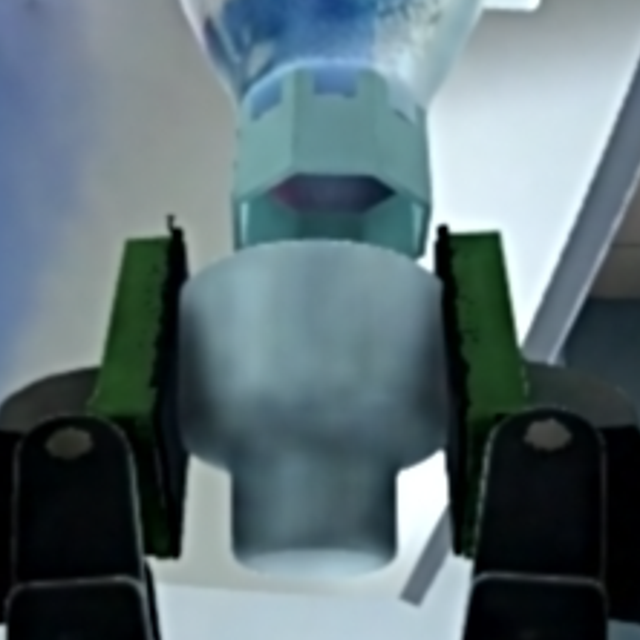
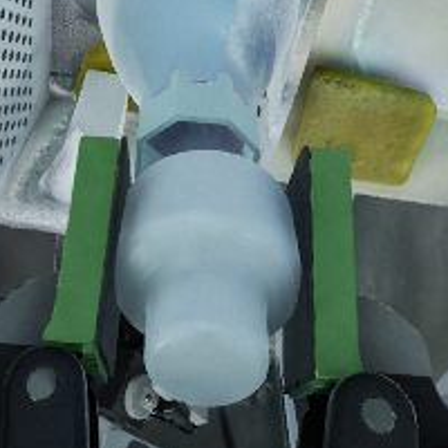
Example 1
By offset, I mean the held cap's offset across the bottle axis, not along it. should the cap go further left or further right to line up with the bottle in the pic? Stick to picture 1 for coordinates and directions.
further right
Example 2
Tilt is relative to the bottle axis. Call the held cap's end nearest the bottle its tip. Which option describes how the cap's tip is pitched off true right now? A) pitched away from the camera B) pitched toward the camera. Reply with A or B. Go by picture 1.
B
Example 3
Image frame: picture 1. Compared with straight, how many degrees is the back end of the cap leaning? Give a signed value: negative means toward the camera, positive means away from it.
+8°
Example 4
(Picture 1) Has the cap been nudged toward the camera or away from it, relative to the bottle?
Toward it
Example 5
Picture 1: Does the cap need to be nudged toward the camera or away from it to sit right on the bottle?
Away from it
